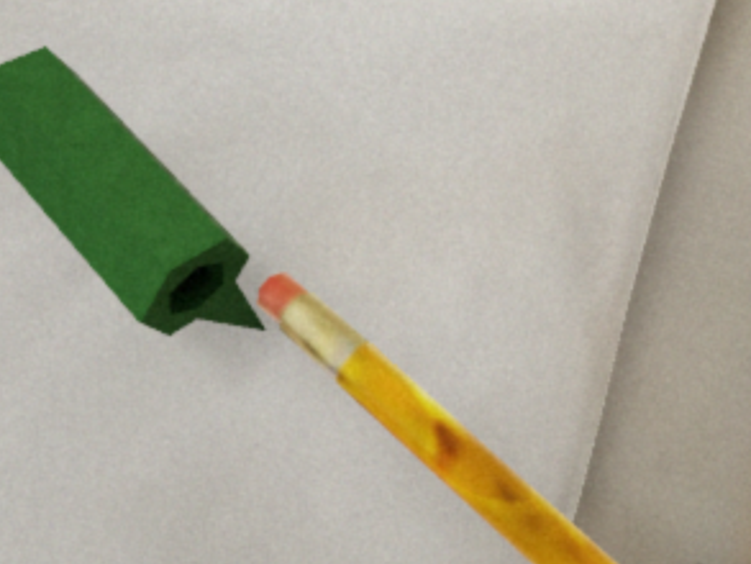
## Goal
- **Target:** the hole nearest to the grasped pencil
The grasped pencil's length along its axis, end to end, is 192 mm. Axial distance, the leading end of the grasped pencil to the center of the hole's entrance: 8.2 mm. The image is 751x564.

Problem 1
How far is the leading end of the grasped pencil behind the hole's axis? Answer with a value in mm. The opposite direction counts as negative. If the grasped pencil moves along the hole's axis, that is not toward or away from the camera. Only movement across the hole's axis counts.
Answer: -0.6
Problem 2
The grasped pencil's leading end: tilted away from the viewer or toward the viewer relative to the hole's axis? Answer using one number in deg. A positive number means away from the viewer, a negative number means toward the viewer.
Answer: -3
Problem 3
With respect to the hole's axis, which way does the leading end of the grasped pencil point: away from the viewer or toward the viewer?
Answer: Toward
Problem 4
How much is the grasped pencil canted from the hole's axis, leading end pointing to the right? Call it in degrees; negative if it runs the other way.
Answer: -4
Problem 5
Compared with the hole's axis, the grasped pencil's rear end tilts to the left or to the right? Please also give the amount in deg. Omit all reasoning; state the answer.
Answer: 4° right
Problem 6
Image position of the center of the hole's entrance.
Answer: (197, 288)
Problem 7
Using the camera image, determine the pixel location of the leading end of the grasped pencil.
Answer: (267, 284)
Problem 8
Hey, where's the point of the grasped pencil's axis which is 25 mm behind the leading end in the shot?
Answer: (381, 388)
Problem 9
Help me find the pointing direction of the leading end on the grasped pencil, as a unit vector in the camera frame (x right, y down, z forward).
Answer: [-0.74, -0.59, 0.32]
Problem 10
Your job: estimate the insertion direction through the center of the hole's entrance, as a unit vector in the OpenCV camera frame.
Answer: [-0.69, -0.61, 0.39]
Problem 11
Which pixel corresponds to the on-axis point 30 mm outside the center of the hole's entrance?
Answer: (317, 420)
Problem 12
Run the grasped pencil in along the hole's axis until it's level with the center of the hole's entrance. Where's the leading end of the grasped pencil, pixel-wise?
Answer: (236, 251)
